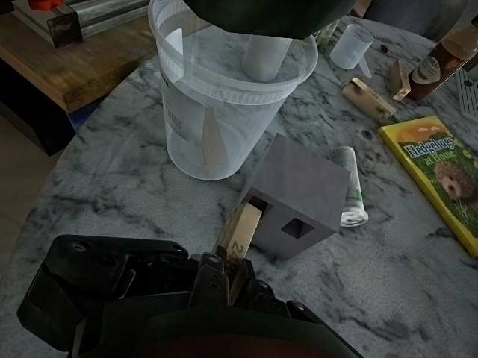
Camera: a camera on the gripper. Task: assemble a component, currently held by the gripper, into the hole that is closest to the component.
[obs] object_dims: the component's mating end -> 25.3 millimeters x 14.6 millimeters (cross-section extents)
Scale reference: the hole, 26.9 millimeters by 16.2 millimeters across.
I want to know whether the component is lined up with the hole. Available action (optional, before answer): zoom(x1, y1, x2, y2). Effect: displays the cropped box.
zoom(200, 150, 320, 270)
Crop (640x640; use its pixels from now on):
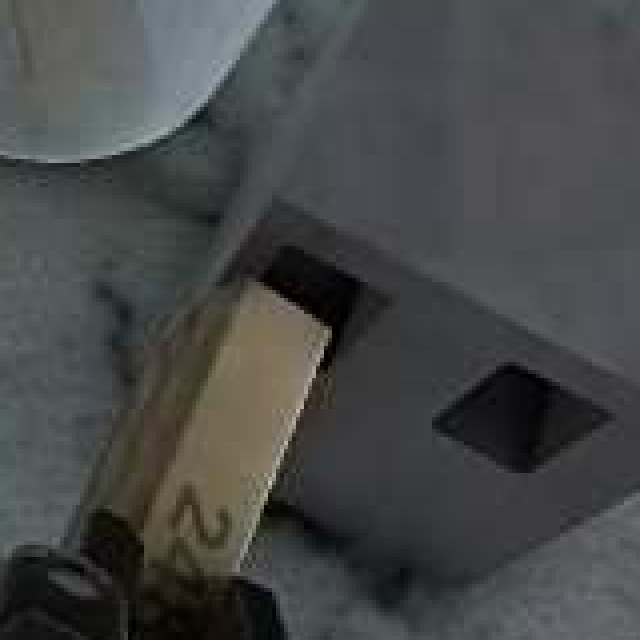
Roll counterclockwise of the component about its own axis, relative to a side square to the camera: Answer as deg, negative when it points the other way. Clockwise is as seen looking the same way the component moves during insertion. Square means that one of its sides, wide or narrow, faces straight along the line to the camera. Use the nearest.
-21
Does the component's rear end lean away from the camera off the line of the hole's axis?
yes
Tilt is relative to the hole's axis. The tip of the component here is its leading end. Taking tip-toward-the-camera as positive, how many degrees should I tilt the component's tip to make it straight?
-6 degrees
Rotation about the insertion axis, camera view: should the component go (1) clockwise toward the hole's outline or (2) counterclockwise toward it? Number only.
2
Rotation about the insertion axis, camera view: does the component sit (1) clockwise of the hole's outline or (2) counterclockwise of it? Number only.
1
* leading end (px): (246,318)
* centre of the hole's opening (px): (307,311)
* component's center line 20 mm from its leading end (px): (189,447)
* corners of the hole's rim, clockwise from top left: (286,241), (395,299), (325,373), (228,321)
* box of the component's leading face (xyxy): [165, 272, 335, 360]
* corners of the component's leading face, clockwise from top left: (165,310), (248,272), (335,328), (245,360)
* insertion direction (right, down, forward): [0.38, -0.74, 0.56]
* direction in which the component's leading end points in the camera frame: [0.39, -0.79, 0.48]
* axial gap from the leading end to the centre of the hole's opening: 5.3 mm
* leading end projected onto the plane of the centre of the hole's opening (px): (260,288)
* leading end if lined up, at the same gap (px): (294,341)
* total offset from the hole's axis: 7.2 mm
